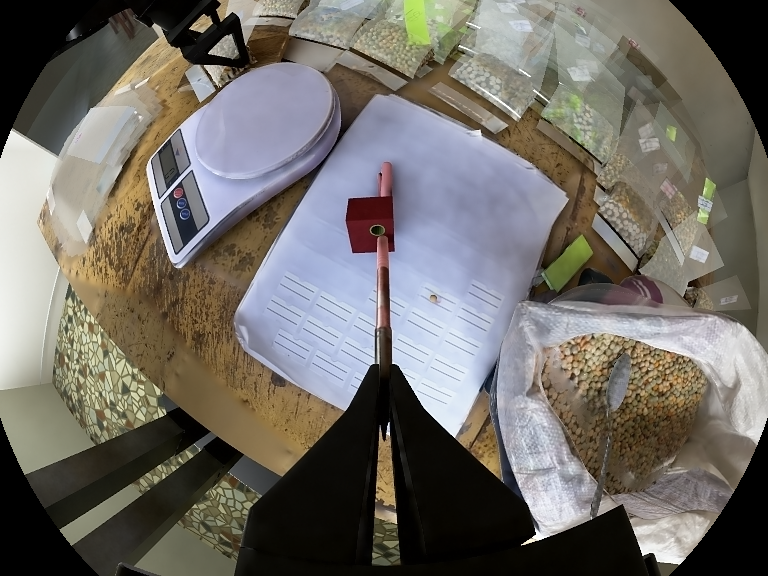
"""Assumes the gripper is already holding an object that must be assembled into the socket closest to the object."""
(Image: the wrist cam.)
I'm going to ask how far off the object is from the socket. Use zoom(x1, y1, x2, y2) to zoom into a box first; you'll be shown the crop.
zoom(320, 190, 420, 290)
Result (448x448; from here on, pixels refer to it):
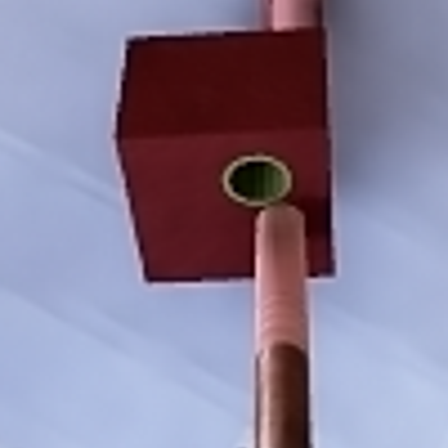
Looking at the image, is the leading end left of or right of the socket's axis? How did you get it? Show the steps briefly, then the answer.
Leading end at (281, 218), socket at (257, 180)
Gap along the axis ≈ 1.4 mm
Pushed straight in, it lands at (281, 211)
Its miss has a component of 24.4 px right
Scale that way ≈ 6.97 px/mm
Offset = 24.4 / 6.97 = 3.5 mm
Final answer: Right
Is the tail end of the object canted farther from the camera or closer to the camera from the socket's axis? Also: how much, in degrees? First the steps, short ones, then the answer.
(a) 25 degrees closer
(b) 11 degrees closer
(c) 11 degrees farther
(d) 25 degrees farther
If it were straight, the object would be seen about 46° from end-on
It's seen about 35° from end-on
Its tail end leans 46 - 35 = 11° closer to the camera, so its leading end points farther from the camera
Final answer: b
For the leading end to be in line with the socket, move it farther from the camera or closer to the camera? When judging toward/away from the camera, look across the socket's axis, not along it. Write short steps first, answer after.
Leading end at (281, 218), socket at (257, 180)
Gap along the axis ≈ 1.4 mm
Pushed straight in, it lands at (281, 211)
Its miss has a component of 30.6 px farther from the camera
Scale that way ≈ 4.88 px/mm
Offset = 30.6 / 4.88 = 6.3 mm
Final answer: Closer
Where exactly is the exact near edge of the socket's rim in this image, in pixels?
(257, 160)
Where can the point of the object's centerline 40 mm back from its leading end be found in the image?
(282, 411)
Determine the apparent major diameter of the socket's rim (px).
58 px
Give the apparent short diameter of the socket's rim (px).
40 px
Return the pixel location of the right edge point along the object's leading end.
(304, 218)
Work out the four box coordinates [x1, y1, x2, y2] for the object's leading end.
[257, 199, 304, 237]
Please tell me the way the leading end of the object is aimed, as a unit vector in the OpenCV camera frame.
[-0.01, -0.71, 0.70]
